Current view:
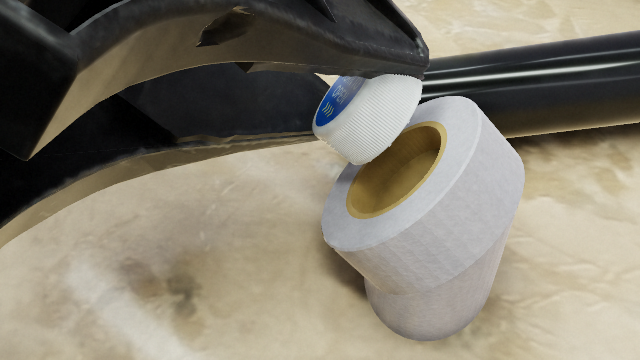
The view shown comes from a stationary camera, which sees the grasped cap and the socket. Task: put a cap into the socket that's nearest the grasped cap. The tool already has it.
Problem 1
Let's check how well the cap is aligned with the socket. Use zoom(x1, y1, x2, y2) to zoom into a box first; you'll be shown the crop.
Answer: zoom(310, 40, 540, 270)
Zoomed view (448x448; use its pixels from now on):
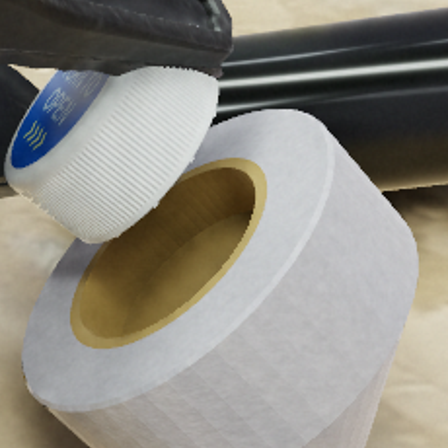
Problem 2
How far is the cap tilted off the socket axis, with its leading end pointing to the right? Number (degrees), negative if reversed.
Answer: 8
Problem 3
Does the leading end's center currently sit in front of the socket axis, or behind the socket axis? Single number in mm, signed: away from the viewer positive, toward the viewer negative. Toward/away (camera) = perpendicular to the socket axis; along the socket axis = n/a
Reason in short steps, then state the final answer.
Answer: Leading end at [146, 158], socket at [164, 250]
Gap along the axis ≈ 8.2 mm
Pushed straight in, it lands at [181, 195]
Its miss has a component of 27.5 px away from the viewer
Scale that way ≈ 2.99 px/mm
Offset = 27.5 / 2.99 = 9.2 mm
=> 9.2
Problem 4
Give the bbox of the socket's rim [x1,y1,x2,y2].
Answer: [80, 167, 255, 337]
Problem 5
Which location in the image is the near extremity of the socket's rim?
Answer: [199, 291]
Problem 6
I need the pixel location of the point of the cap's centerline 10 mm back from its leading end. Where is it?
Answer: [94, 117]
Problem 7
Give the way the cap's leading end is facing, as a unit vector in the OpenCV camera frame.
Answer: [0.78, 0.54, 0.32]
